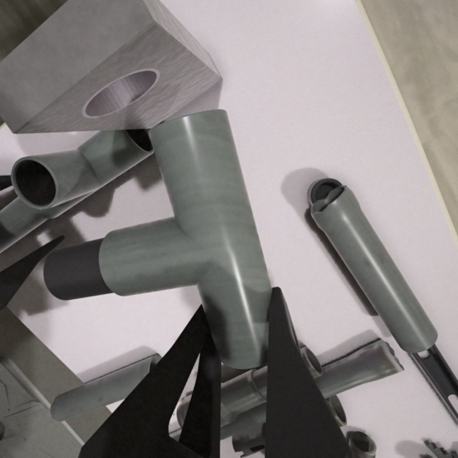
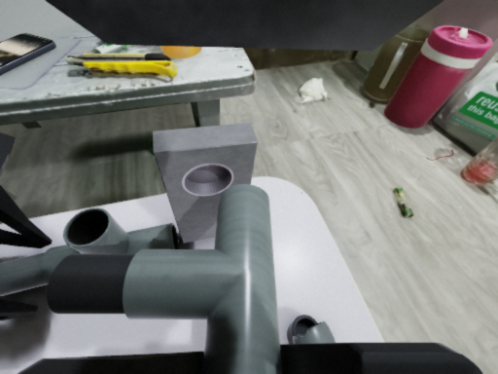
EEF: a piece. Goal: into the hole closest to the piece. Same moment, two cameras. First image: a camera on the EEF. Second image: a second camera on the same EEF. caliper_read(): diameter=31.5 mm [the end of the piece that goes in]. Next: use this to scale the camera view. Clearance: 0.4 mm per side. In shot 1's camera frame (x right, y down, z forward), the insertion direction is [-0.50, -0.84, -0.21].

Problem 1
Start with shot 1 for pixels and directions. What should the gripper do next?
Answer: Tilt the piece's rear end 15° right, pivoting on its leading end. Move the piece 17 mm left and 11 mm to the far side. Then slide it straight in.
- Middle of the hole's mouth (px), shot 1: [122, 94]
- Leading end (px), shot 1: [187, 121]
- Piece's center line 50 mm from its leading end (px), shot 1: [221, 240]
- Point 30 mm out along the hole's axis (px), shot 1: [162, 159]
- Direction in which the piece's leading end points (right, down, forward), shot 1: [-0.26, -0.94, -0.22]
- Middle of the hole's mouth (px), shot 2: [208, 180]
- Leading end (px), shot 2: [244, 199]
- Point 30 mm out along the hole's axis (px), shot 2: [216, 218]
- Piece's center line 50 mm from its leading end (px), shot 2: [243, 280]
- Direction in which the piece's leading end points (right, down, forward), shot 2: [0.00, -0.76, 0.65]
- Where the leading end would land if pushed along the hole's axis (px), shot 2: [236, 172]
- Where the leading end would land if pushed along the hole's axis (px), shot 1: [154, 64]
